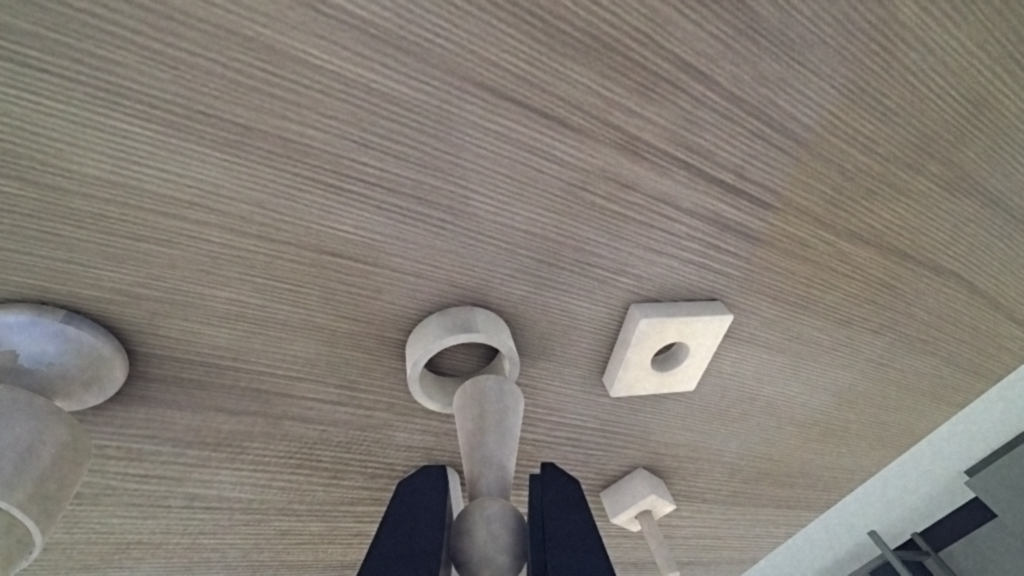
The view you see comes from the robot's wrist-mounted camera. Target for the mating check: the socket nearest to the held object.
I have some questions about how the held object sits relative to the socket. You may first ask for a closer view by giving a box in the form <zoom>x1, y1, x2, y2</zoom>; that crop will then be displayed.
<zoom>260, 176, 660, 576</zoom>
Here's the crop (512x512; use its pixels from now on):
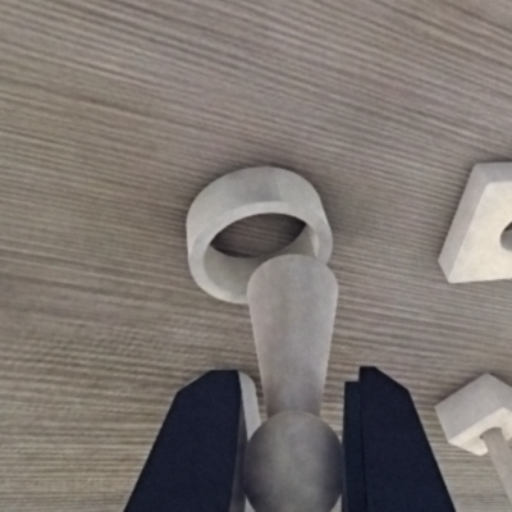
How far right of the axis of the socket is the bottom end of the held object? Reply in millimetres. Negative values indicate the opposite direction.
+6
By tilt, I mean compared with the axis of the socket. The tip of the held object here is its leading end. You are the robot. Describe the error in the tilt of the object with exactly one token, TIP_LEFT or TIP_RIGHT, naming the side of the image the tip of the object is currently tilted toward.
TIP_RIGHT
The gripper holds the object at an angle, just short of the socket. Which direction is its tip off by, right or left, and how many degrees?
Right, 9 degrees
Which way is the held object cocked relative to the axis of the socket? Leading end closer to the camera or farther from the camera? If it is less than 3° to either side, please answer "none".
Farther
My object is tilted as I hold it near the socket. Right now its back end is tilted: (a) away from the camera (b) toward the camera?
b
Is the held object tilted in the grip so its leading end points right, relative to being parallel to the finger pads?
No
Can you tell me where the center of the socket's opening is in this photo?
(262, 257)
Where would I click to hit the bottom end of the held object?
(292, 290)
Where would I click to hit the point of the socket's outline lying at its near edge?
(253, 215)
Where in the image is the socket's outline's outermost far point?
(271, 293)
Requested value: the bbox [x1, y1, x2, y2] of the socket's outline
[204, 213, 319, 295]
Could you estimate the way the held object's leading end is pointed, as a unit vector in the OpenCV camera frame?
[-0.05, -0.43, 0.90]
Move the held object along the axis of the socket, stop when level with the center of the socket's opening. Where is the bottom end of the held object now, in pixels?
(283, 253)
